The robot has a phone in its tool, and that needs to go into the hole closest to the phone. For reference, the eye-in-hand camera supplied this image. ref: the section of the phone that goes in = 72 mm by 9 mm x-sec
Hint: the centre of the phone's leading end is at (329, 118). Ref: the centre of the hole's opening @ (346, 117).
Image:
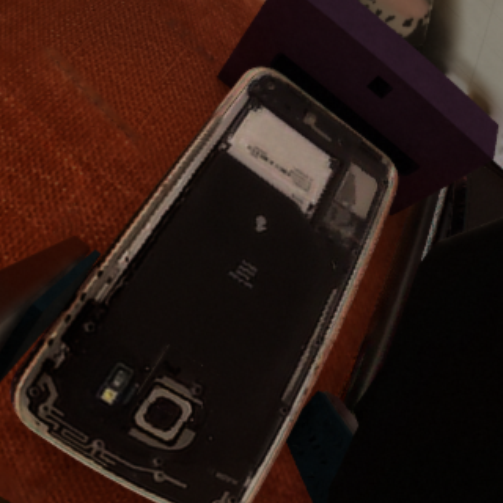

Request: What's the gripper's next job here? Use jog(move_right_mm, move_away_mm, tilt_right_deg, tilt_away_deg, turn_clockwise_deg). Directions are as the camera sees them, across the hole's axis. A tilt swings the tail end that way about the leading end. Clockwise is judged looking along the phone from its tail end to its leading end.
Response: jog(5.3, 1.9, -1, -3, 0)
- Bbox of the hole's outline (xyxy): [267, 50, 421, 177]
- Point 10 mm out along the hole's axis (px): (337, 133)
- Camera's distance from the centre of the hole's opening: 18.0 cm
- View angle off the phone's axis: 49 deg
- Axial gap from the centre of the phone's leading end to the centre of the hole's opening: 0.0068 m
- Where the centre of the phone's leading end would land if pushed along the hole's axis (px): (336, 107)
